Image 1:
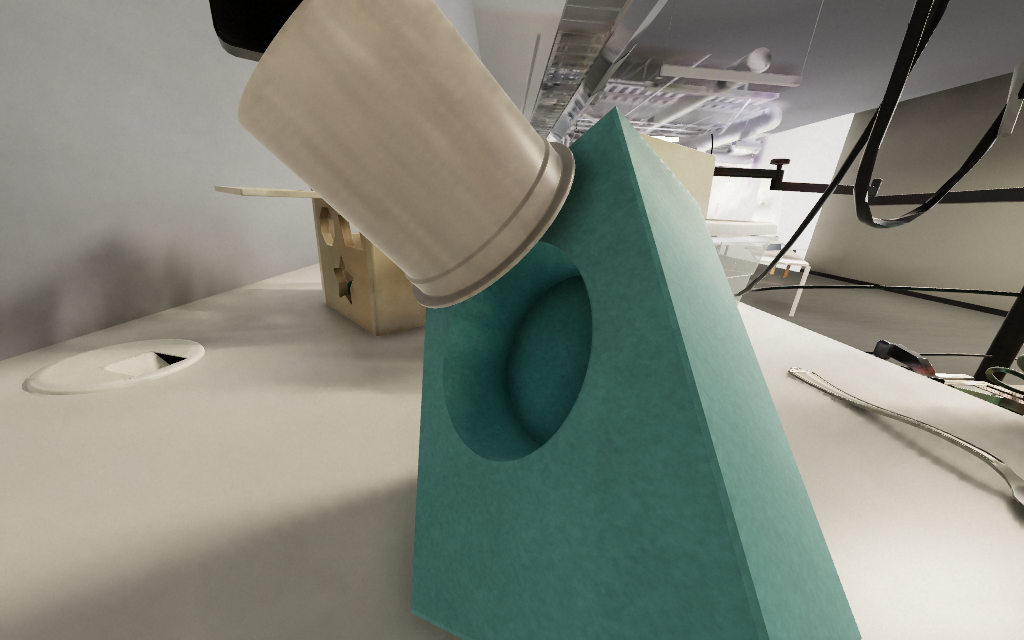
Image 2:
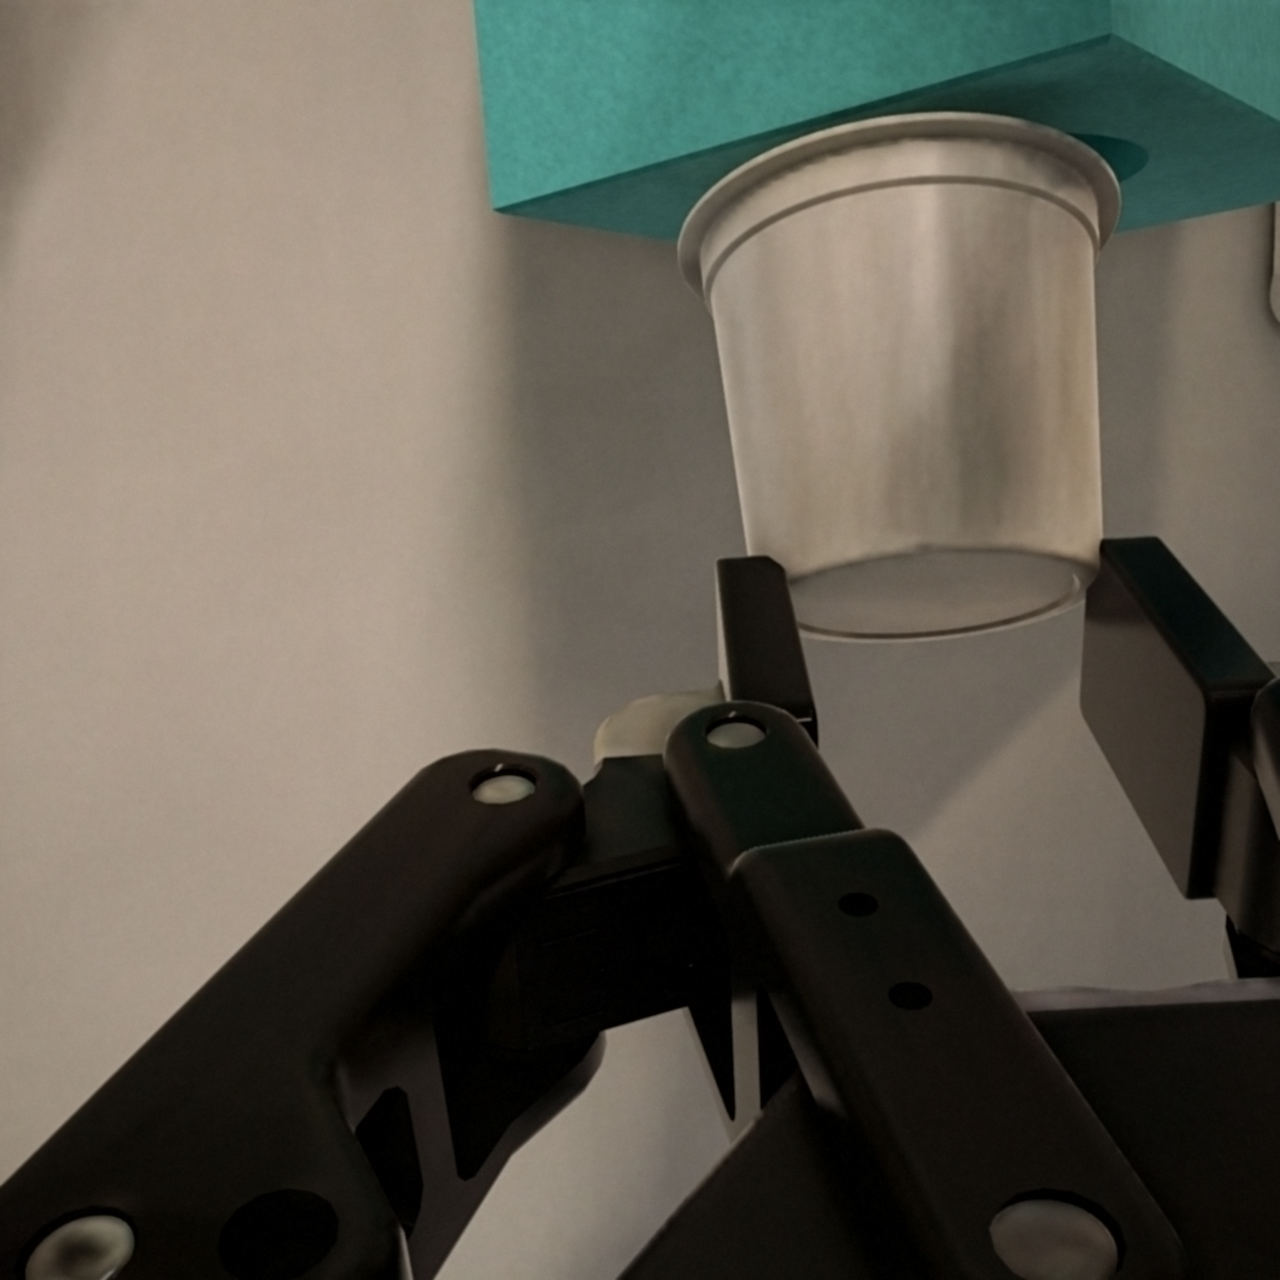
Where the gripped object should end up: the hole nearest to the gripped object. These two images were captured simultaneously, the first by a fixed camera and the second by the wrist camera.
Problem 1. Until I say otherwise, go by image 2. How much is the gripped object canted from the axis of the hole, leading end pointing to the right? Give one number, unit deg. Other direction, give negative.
-1
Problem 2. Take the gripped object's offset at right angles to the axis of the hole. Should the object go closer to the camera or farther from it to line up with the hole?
Farther
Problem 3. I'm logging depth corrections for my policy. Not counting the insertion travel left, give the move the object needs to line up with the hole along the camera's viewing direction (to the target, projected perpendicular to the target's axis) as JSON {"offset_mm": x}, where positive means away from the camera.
{"offset_mm": 27.7}
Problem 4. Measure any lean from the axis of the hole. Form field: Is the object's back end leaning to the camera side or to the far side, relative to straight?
The back end leans 18° to the camera side.
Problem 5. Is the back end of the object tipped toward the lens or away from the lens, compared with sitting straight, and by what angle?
Toward the lens, 18°
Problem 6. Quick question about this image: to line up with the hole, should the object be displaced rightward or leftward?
It should be displaced rightward.
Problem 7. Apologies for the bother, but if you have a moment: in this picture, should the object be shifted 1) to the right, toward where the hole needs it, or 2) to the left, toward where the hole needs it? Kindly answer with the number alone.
1
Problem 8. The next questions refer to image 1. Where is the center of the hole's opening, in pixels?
(500, 344)
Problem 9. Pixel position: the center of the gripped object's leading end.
(484, 222)
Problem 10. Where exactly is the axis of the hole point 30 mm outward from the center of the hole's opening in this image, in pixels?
(381, 314)
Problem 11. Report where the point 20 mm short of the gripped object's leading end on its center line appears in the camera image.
(421, 155)
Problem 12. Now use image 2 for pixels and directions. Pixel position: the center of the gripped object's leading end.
(894, 238)
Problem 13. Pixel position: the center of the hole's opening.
(936, 189)
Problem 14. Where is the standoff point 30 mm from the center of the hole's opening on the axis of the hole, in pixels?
(952, 416)
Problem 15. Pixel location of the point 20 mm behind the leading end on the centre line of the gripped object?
(908, 397)
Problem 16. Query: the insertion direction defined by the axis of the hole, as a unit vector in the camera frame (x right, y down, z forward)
[-0.08, -0.99, -0.06]
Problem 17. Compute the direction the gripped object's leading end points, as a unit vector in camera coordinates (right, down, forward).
[-0.04, -0.97, 0.25]
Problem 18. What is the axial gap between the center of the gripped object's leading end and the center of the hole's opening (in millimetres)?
10.6
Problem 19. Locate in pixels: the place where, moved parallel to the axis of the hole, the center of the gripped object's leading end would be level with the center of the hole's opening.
(887, 145)
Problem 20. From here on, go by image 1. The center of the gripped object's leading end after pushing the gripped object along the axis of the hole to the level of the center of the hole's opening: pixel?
(516, 239)
